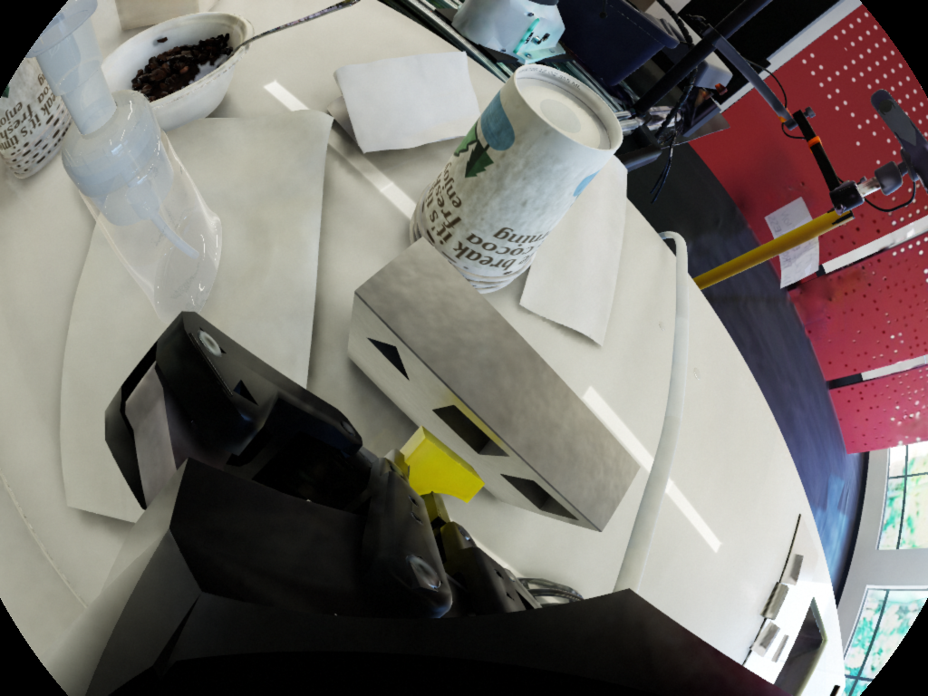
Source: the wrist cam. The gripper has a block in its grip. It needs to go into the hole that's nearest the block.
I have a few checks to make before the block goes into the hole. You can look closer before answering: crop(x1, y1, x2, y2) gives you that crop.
crop(390, 350, 540, 500)
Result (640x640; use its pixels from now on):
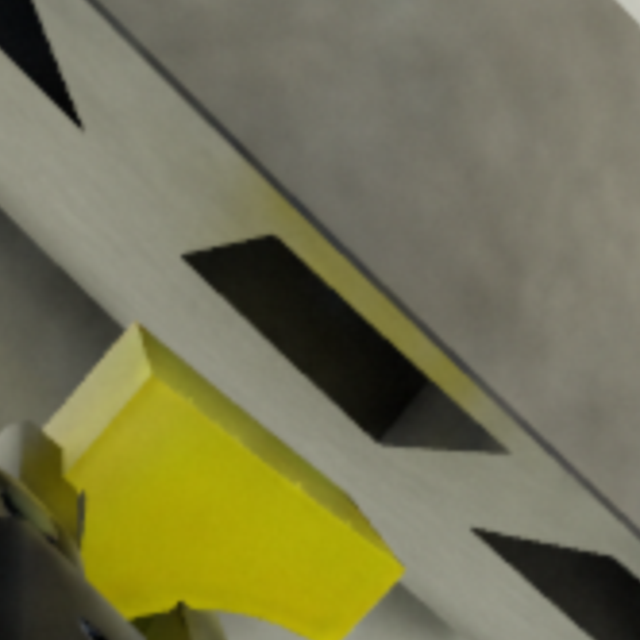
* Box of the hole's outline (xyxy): [179, 226, 515, 457]
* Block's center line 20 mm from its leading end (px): (130, 583)
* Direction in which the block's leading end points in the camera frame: [0.65, -0.75, 0.14]
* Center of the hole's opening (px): (333, 349)
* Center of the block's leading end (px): (263, 433)

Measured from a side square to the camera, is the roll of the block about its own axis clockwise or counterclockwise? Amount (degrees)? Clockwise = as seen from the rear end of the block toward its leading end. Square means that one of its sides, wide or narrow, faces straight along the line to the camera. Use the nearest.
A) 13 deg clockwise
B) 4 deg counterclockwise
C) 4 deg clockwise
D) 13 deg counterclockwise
A
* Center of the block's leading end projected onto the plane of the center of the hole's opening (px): (331, 354)
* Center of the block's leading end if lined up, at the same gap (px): (264, 429)
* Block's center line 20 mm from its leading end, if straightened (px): (126, 587)

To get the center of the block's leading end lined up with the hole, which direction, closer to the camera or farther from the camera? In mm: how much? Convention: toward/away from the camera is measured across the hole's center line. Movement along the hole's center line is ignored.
Closer, 2.0 mm
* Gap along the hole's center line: 10.4 mm
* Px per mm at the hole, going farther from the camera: 2.5

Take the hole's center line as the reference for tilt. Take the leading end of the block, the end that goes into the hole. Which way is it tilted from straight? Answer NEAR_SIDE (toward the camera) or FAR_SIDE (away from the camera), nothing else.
NEAR_SIDE

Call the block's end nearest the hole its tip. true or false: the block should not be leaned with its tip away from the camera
false
